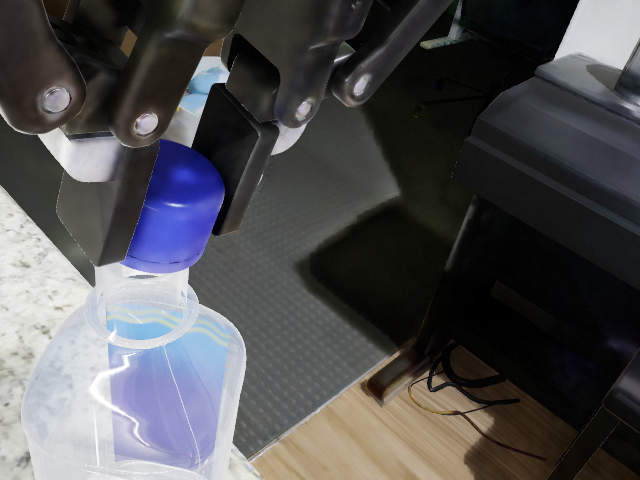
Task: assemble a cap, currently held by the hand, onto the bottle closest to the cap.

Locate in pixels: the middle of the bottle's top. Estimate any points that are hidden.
[142, 252]

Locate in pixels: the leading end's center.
[149, 232]

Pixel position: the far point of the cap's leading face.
[150, 196]

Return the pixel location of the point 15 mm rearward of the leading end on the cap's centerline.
[163, 190]

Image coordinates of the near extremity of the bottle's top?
[142, 283]

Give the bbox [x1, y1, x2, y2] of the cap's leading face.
[90, 194, 204, 274]

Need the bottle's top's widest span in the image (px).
96

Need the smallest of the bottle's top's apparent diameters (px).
60

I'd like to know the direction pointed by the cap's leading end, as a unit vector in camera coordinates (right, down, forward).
[-0.40, 0.70, 0.59]

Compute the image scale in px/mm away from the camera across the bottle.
2.4

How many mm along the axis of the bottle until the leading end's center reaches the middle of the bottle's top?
6.2 mm

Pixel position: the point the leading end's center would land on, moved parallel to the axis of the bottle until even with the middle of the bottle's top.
[149, 249]

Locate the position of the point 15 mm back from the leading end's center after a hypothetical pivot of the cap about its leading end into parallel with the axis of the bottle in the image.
[150, 186]

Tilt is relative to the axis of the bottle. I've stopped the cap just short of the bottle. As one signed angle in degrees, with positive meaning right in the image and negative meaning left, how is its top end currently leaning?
12°

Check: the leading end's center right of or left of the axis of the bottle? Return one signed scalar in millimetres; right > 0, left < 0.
1.8

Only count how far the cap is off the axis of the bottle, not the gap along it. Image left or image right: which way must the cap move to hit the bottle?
Image left

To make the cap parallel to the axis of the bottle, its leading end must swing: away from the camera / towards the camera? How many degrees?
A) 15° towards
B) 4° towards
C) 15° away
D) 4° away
B

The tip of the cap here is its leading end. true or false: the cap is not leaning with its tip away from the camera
false
